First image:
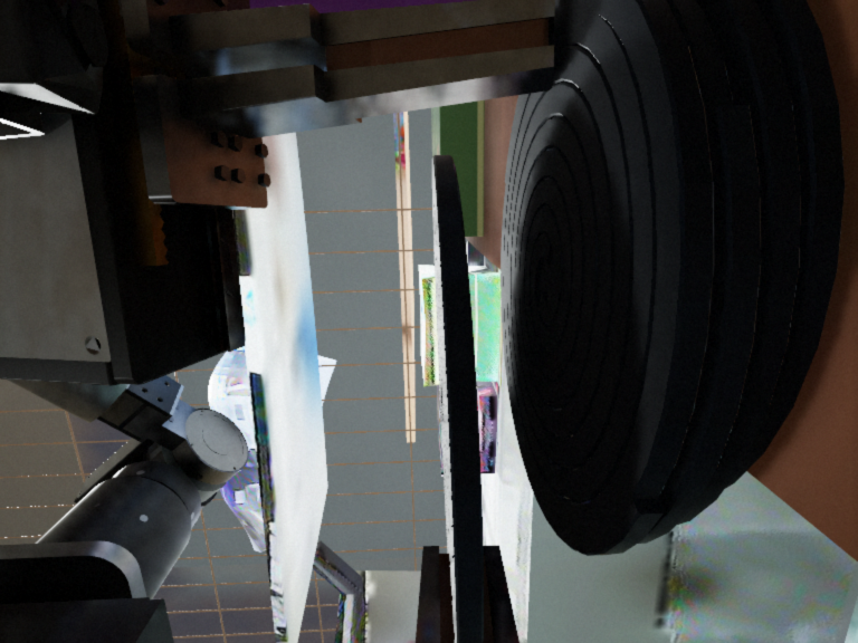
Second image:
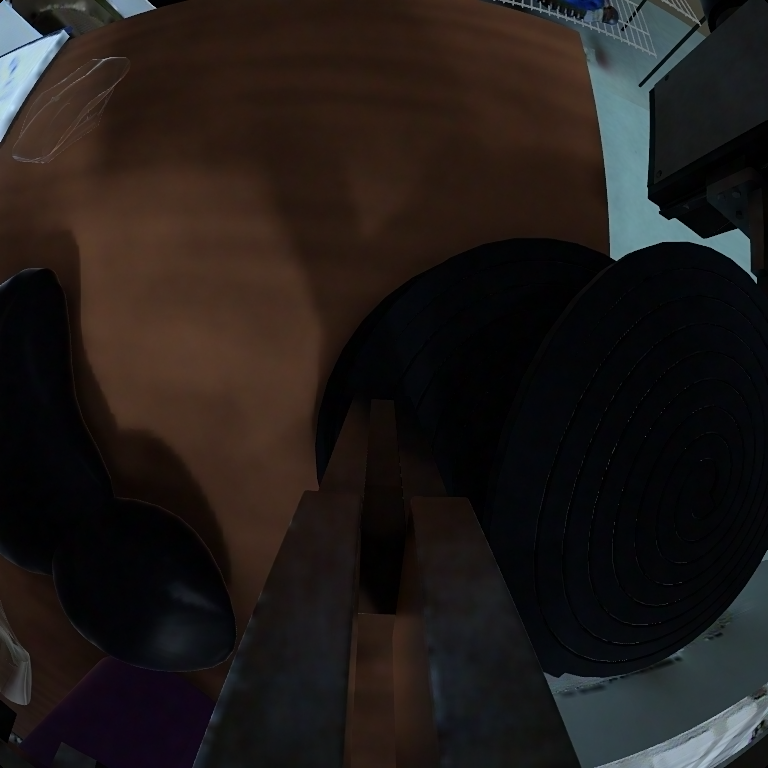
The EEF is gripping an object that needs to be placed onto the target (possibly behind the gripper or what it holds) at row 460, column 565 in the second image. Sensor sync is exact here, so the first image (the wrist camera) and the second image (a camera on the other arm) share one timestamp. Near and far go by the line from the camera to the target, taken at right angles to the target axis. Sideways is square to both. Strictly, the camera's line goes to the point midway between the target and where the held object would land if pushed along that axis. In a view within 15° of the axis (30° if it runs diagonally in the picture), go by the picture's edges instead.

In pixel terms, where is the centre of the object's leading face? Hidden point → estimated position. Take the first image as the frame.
(457, 399)
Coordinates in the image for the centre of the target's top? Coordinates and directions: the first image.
(542, 278)
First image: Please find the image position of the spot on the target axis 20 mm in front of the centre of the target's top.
(458, 281)
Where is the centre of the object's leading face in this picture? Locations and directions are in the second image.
(695, 485)
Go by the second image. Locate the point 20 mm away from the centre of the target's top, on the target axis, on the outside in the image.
(607, 480)
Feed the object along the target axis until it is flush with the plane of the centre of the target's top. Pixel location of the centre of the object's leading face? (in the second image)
(648, 468)
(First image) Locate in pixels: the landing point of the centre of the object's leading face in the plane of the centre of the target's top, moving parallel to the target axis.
(536, 396)
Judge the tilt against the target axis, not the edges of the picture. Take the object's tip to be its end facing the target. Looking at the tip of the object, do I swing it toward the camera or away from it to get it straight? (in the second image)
Away
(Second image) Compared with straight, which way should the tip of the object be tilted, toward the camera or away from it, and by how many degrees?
Away from the camera, 1.5°
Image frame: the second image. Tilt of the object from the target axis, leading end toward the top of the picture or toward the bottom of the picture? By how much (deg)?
1.3° up
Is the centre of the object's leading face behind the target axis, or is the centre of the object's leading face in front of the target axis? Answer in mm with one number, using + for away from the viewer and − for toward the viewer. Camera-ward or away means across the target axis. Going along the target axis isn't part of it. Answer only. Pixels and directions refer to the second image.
30
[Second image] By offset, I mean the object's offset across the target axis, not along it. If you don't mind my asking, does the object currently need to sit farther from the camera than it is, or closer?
closer
